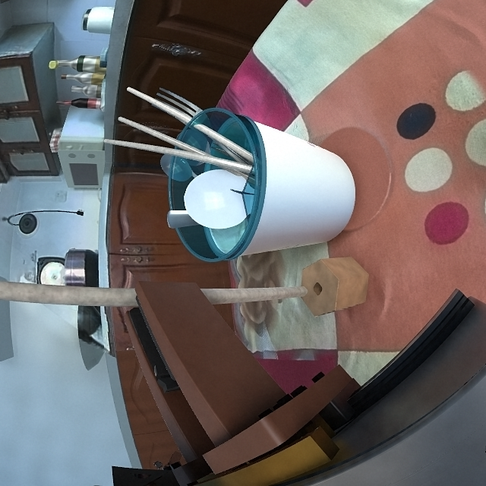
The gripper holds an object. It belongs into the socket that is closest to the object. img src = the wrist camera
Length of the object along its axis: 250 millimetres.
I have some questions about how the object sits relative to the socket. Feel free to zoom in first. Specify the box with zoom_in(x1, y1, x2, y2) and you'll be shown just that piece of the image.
zoom_in(260, 250, 360, 350)
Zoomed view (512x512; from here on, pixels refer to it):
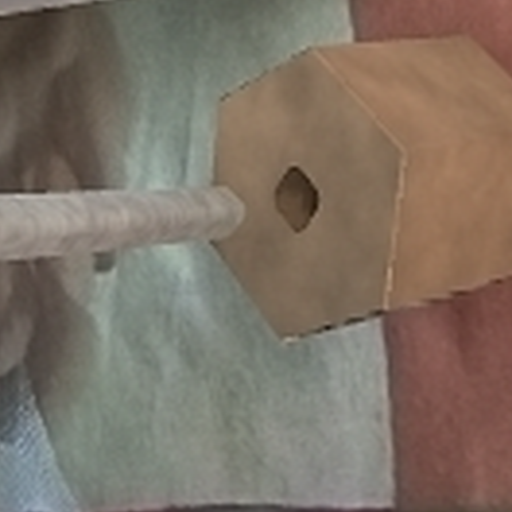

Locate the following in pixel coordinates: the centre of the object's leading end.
[225, 211]

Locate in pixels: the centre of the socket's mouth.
[296, 199]

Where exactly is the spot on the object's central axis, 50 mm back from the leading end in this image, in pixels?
[26, 226]

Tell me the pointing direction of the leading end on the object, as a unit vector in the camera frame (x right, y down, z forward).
[0.67, 0.12, 0.73]

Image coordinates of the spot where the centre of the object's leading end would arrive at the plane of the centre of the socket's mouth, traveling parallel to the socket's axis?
[323, 195]

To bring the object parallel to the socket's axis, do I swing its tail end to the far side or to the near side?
Far side

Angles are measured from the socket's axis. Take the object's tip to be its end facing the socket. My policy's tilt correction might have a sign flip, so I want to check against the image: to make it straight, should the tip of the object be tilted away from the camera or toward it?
The tip should be tilted toward the camera.

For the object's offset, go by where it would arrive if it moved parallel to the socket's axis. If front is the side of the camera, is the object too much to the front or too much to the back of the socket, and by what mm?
Too much to the front, 6 mm.

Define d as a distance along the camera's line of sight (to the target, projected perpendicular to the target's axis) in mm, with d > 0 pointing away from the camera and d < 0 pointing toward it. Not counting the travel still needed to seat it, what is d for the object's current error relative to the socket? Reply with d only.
-6

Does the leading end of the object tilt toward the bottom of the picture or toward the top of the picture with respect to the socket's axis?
Down

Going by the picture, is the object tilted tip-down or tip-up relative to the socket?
tip-down
